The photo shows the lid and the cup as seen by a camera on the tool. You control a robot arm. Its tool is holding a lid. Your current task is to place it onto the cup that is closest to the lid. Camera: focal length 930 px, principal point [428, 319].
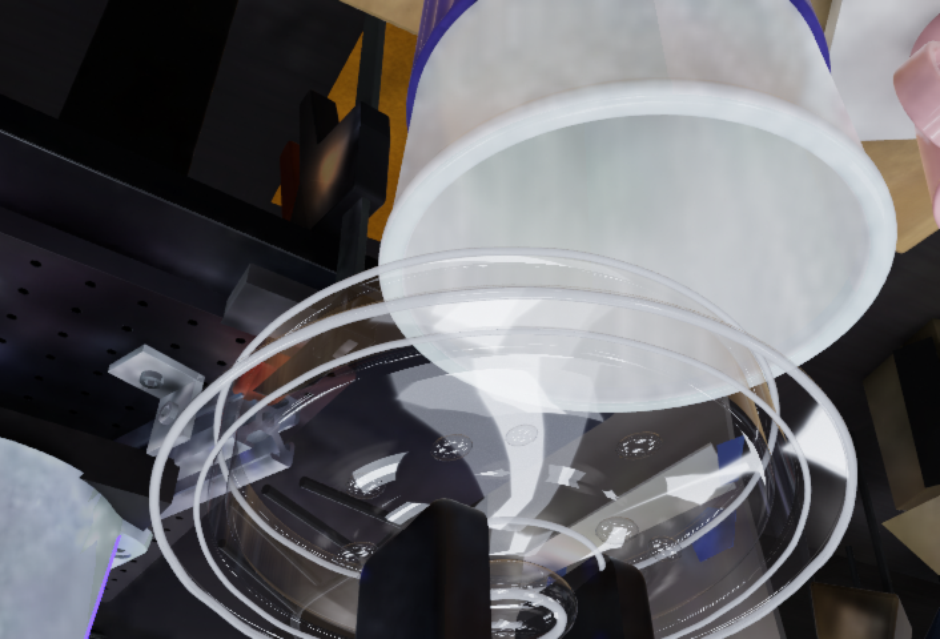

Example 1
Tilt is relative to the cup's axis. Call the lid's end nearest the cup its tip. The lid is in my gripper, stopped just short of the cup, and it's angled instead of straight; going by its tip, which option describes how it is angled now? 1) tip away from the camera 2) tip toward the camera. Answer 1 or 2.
1
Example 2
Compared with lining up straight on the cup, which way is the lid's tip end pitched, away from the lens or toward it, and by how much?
Away from the lens, 9°
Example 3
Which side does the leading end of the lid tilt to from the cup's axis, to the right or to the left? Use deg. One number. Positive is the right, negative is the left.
-4
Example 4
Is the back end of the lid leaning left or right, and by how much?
Right, 4°
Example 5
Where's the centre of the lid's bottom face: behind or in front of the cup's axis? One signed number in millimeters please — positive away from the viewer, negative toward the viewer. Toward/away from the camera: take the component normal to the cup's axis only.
-11.5
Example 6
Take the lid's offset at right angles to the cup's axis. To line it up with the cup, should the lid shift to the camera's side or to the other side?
the other side
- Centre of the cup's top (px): [626, 289]
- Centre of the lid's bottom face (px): [493, 453]
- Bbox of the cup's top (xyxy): [377, 94, 897, 414]
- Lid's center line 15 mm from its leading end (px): [498, 542]
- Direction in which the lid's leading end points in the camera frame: [0.00, -0.71, 0.71]
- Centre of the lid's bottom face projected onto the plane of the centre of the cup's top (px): [495, 254]
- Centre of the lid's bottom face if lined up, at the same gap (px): [644, 485]
